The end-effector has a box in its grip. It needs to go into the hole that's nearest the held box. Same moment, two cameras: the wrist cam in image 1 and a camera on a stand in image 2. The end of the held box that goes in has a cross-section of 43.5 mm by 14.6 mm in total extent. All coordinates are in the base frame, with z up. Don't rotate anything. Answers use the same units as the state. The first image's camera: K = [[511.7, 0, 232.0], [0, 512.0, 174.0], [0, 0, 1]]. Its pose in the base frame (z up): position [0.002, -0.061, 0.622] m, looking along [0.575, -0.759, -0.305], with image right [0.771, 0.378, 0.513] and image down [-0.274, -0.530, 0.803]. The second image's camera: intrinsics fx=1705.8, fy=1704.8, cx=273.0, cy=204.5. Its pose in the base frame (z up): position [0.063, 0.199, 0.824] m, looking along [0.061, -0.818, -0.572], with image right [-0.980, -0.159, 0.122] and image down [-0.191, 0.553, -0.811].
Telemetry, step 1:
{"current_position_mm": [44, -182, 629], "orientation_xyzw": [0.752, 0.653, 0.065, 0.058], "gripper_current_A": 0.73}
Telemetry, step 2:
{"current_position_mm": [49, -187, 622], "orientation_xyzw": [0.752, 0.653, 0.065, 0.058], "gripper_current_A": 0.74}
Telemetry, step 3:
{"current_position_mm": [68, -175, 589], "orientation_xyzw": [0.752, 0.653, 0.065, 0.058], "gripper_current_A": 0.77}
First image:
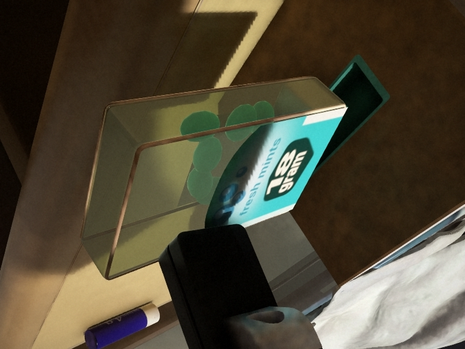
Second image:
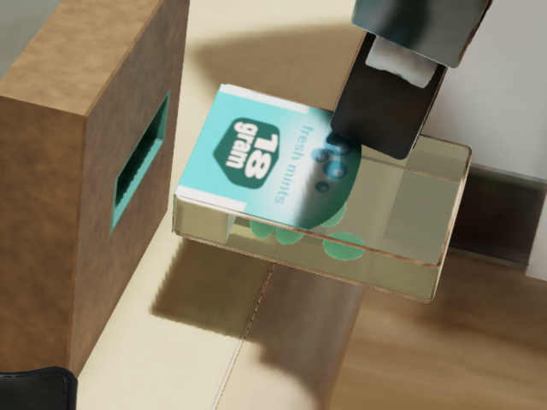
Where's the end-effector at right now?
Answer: [68, -175, 589]
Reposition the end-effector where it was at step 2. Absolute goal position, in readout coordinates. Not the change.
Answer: [49, -187, 622]
